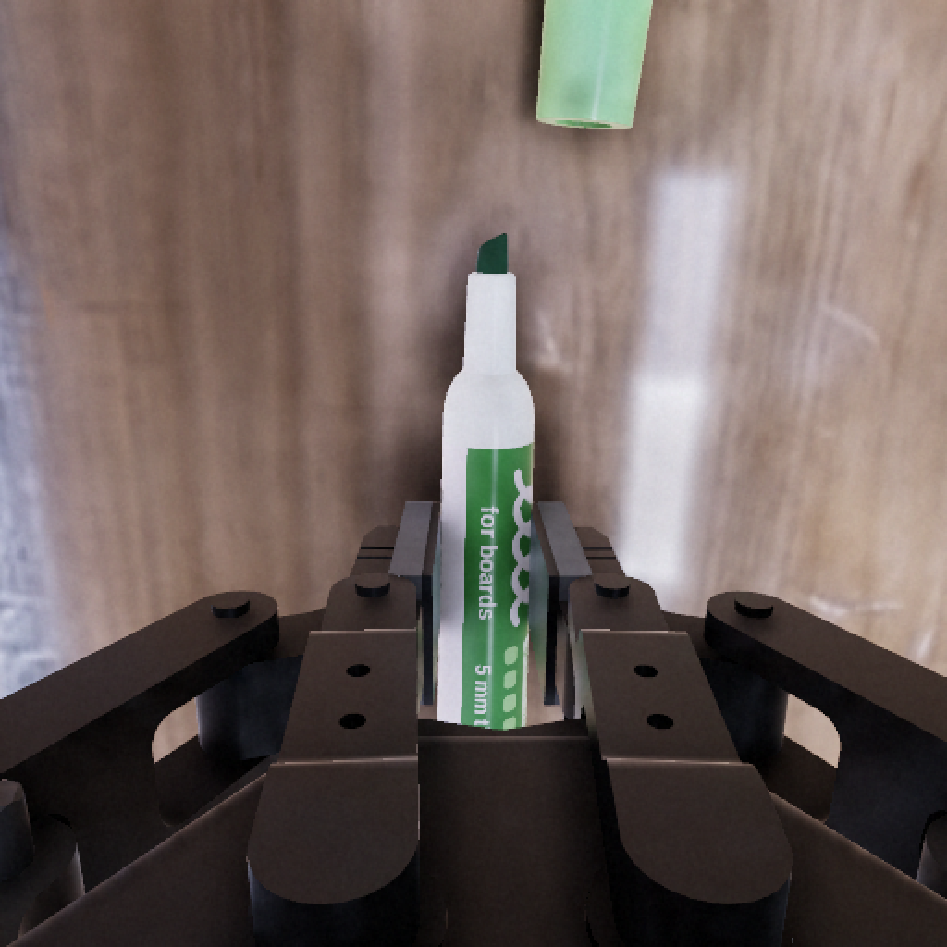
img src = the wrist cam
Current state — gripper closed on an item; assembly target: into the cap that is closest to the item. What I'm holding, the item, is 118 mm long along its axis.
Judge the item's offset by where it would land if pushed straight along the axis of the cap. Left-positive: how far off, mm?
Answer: 12.2 mm
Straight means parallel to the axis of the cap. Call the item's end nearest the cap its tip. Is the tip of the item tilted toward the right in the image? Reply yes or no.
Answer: no
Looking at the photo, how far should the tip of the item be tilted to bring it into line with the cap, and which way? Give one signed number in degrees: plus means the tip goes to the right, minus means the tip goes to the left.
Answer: 4°
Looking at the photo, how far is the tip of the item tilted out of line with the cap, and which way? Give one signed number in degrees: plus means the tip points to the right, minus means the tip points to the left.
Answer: -4°
